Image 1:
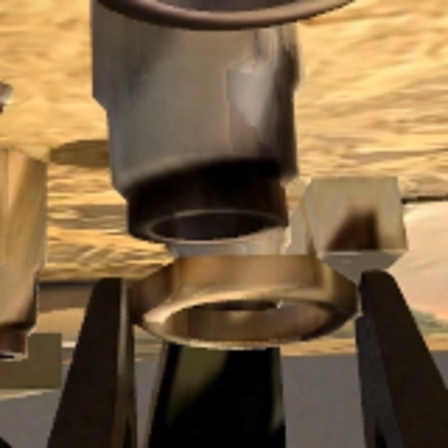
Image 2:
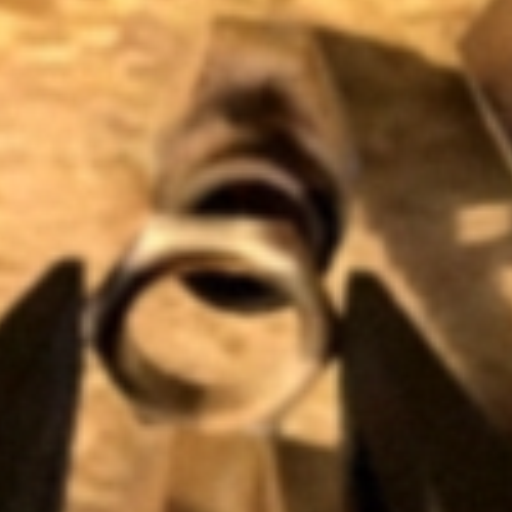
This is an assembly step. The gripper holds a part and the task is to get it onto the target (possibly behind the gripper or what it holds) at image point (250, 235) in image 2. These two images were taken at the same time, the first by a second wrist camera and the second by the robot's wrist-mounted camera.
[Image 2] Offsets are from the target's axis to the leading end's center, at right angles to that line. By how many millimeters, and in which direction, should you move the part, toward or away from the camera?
5 mm toward the camera
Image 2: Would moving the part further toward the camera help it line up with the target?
Yes
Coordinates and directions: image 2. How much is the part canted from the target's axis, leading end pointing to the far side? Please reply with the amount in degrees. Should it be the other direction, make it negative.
-7
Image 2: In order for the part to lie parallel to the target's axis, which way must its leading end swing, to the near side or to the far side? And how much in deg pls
Far side, 7°
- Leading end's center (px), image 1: [240, 289]
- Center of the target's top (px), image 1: [207, 228]
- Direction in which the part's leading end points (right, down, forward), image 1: [0.01, -0.84, 0.55]
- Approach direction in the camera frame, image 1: [-0.02, -0.90, 0.44]
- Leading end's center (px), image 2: [214, 314]
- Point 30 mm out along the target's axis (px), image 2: [245, 416]
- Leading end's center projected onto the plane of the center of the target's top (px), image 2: [218, 269]
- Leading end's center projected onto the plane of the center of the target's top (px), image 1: [235, 218]
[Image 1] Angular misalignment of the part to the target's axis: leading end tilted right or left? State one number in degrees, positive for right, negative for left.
1
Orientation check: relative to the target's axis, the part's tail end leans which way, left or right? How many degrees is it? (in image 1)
Left, 1°
